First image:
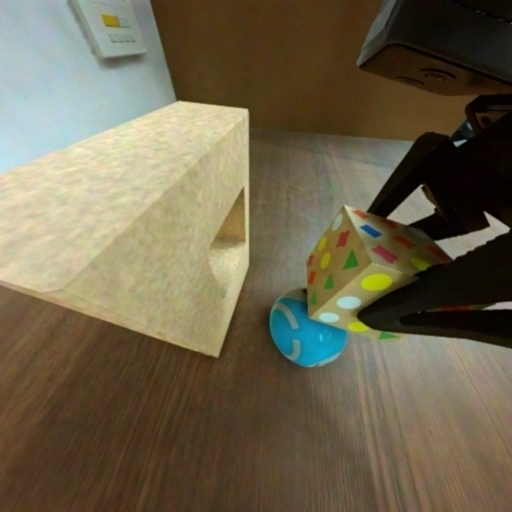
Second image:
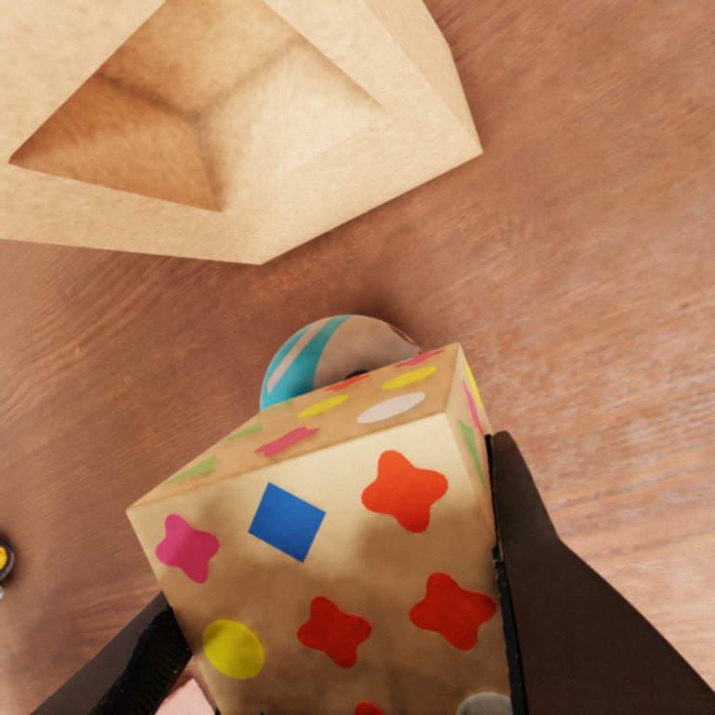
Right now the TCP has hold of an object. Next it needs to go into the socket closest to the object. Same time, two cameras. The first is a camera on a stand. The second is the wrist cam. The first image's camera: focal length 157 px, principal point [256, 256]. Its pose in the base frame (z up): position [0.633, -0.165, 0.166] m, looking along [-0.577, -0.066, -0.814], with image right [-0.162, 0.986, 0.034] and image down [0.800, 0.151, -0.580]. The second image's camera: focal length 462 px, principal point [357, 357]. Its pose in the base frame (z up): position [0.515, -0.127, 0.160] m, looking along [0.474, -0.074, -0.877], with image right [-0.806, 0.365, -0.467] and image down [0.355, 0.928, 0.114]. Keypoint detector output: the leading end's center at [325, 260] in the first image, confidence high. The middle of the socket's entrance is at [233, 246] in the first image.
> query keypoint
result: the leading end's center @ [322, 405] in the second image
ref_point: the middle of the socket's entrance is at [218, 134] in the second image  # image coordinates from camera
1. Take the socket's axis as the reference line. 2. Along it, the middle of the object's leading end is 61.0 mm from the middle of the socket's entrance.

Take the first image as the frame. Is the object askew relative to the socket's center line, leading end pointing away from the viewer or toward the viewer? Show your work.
If it were straight, the object would be seen about 107° from end-on
It's seen about 114° from end-on
Its tail end leans 114 - 107 = 7° away from the viewer, so its leading end points toward the viewer
Answer: Toward
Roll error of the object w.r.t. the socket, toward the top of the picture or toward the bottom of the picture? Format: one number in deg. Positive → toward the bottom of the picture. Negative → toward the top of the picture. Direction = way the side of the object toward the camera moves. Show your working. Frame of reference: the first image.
Across its leading end, its midline runs from [306, 284] to [352, 225]
Matched to the socket, that would run from [306, 278] to [354, 232]
So it's rolled about 11° toward the top of the picture
Answer: -11
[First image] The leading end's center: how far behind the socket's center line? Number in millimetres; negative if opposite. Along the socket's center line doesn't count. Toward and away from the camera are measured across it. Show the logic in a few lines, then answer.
The first image: leading end at [325, 260], socket at [233, 246]
The second image: leading end at [322, 405], socket at [218, 134]
Let g be the gap along the axis, d the offset away from the first image's camera, and s the offset downward in the first image
s ≈ -3.8 mm
In the first image it looks 59.6 mm out along the axis: 0.96 g + 0.27 d = 59.6
In the second image it looks 4.1 mm across the axis (right is positive): 0.96 d - 0.26 s = 4.1
Solving: g = 61.2 mm, d = 3.2 mm
Answer: 3.2
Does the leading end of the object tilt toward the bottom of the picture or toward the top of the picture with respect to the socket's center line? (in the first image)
Up
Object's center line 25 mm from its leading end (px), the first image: [361, 272]
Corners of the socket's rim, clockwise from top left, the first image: [244, 184], [245, 242], [223, 300], [205, 253]
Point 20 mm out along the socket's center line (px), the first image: [262, 252]
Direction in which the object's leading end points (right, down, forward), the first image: [-0.95, -0.30, -0.01]
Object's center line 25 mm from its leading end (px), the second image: [367, 516]
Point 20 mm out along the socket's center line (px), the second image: [246, 224]
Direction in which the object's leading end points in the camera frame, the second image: [-0.36, -0.93, -0.10]
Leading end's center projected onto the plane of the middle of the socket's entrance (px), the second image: [236, 123]
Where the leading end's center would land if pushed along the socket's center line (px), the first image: [235, 241]
